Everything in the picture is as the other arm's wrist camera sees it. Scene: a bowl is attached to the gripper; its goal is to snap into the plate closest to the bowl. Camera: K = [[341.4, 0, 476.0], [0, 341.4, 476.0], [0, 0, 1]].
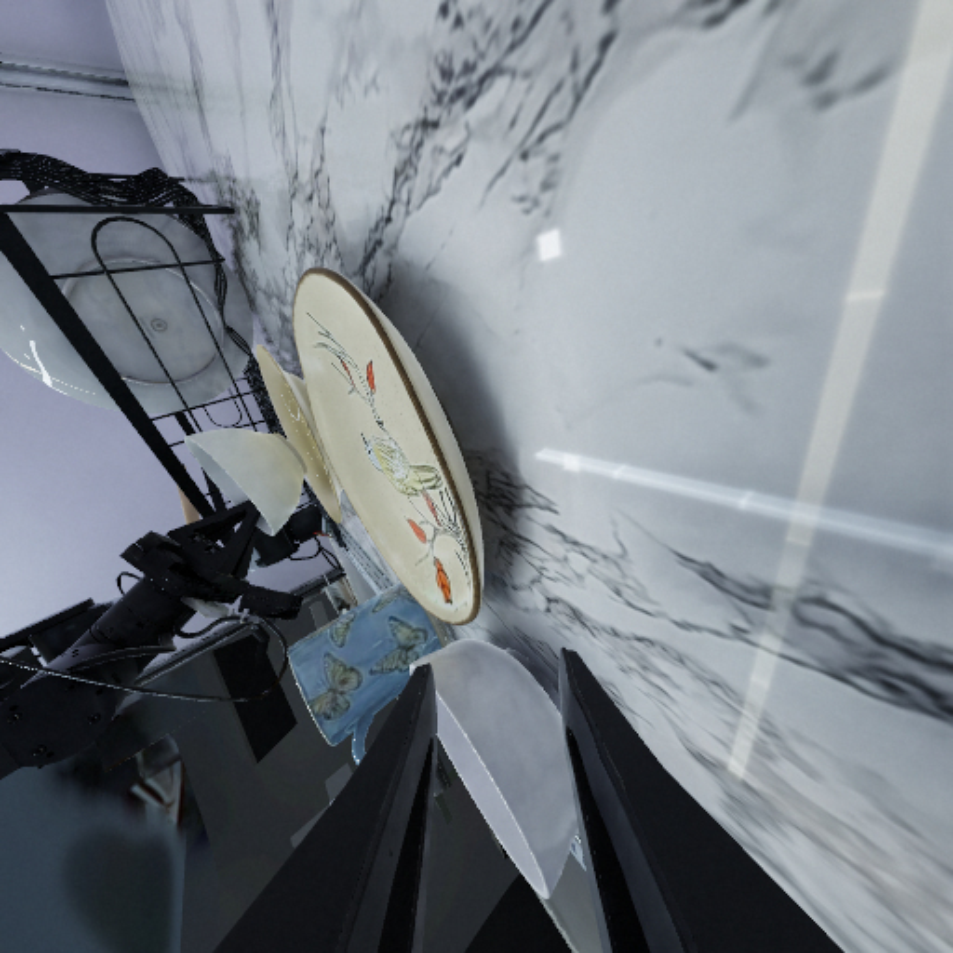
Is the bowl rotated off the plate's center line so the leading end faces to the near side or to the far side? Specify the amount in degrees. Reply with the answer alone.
far side, 12°
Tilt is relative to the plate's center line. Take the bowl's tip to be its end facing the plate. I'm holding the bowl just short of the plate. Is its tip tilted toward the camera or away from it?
Away from the camera.
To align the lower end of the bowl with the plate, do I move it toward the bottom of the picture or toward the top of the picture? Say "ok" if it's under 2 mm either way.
up
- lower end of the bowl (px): [290, 453]
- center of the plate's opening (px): [298, 441]
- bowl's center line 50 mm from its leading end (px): [245, 481]
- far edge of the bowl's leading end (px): [284, 456]
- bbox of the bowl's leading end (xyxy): [273, 432, 308, 474]
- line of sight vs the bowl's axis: 74°
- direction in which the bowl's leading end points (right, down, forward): [0.58, -0.57, 0.58]
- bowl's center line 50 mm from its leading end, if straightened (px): [238, 471]
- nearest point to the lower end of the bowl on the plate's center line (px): [286, 445]
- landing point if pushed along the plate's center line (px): [302, 449]
